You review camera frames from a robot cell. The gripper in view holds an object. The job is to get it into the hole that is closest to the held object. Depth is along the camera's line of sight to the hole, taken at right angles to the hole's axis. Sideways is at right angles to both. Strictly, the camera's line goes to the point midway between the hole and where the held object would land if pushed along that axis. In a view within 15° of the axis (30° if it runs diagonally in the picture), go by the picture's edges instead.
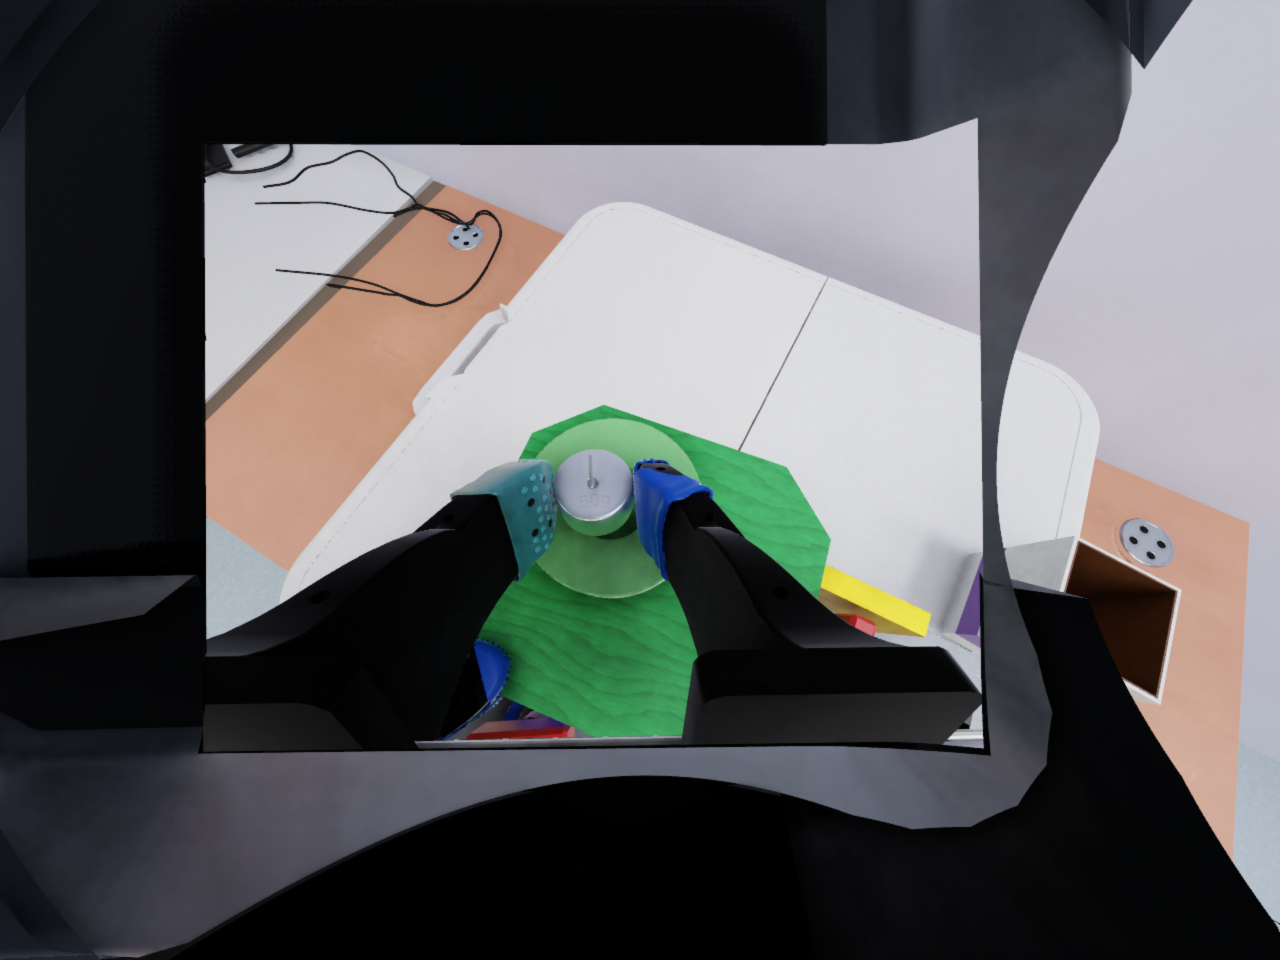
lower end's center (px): (597, 502)
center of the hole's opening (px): (610, 500)
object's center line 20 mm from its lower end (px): (591, 474)
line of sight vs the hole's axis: 16 degrees
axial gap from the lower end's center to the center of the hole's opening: 10.3 mm
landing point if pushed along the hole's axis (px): (600, 509)
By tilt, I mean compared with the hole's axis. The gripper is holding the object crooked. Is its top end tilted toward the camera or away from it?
away
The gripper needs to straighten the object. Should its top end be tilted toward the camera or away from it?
toward
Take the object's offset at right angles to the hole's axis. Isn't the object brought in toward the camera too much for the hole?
Yes
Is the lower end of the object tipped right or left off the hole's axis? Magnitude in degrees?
left, 3 degrees
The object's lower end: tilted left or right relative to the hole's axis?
left
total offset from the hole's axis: 5.1 mm
